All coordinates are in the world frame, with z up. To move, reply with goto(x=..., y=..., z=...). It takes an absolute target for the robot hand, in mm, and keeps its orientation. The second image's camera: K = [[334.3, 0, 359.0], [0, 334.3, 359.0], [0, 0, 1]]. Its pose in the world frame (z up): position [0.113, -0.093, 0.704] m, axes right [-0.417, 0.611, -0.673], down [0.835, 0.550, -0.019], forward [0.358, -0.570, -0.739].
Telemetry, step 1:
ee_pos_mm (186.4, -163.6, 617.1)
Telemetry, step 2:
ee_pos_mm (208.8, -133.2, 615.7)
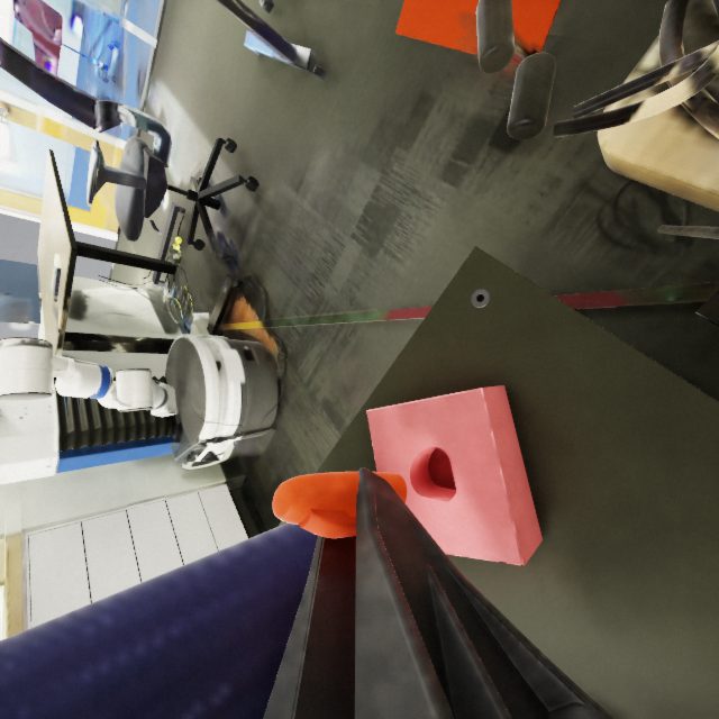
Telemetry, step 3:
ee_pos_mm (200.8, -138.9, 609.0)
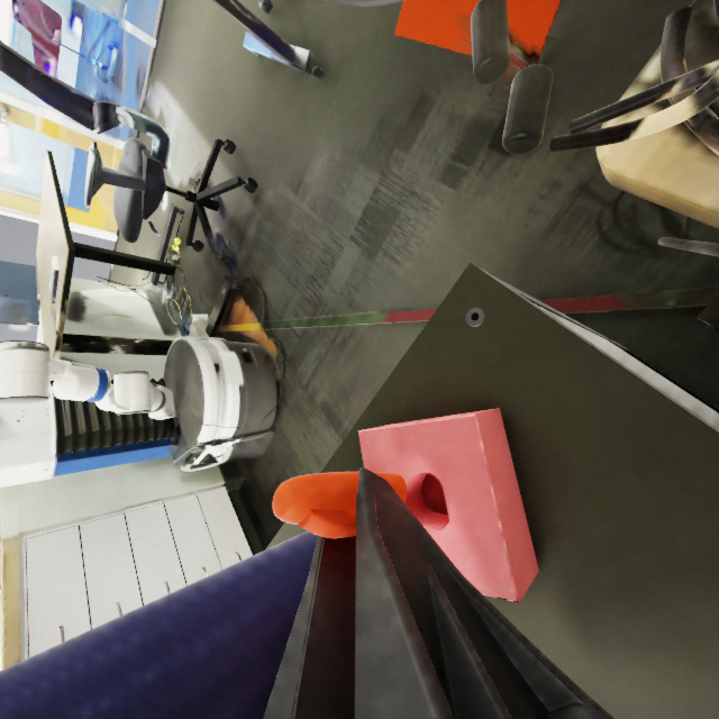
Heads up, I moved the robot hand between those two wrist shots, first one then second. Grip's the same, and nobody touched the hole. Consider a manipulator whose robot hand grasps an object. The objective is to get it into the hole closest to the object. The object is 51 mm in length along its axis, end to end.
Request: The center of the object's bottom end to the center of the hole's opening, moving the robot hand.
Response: goto(x=199.3, y=-131.7, z=593.6)

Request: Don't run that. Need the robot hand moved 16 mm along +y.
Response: goto(x=200.8, y=-122.9, z=609.0)
